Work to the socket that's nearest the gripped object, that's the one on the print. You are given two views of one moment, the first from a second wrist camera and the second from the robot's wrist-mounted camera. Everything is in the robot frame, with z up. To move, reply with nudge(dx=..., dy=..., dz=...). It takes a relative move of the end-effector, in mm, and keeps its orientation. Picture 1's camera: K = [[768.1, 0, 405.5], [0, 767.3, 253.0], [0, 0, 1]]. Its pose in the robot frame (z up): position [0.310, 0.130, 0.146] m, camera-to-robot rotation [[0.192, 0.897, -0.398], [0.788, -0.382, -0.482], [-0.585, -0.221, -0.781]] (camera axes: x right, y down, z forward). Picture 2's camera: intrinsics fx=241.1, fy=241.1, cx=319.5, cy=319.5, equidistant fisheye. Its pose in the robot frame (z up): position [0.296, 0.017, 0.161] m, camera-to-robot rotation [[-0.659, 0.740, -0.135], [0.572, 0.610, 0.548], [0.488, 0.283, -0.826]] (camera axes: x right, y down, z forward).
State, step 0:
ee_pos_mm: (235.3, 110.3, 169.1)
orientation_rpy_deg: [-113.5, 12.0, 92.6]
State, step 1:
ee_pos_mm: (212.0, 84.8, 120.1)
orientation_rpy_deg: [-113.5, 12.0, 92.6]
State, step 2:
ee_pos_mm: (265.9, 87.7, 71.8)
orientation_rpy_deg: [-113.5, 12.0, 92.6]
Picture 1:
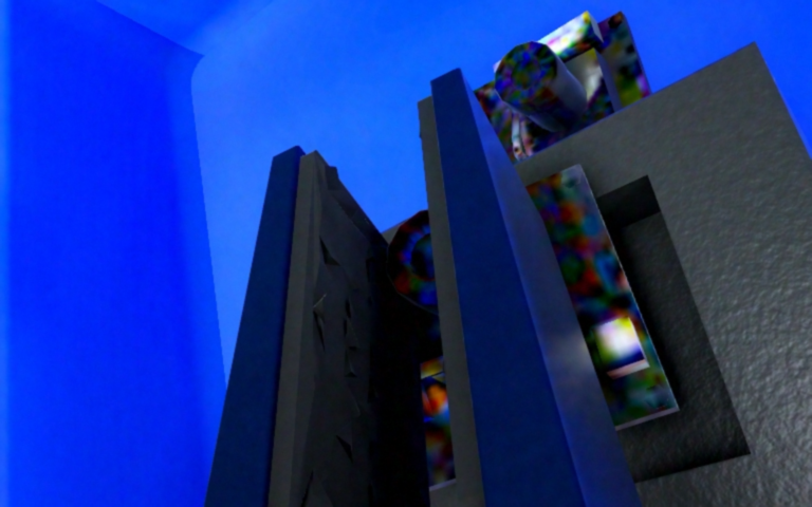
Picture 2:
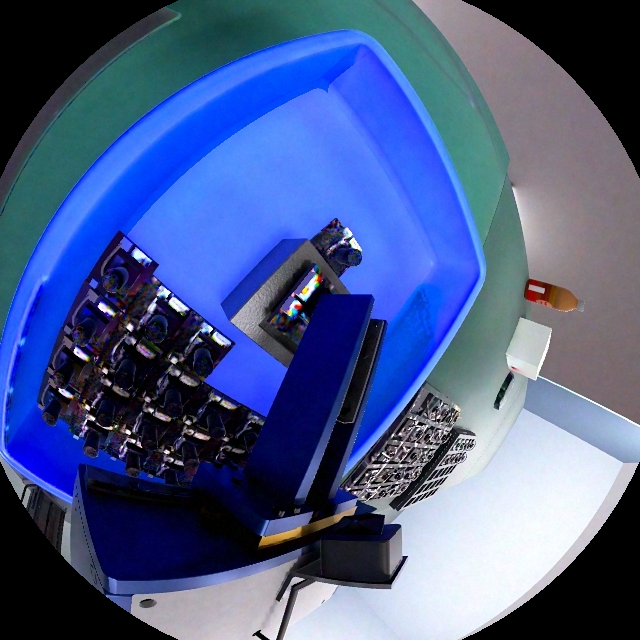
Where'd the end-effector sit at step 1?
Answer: (212.0, 84.8, 120.1)
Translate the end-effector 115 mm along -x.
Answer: nudge(dx=-115.0, dy=0.0, dz=0.0)
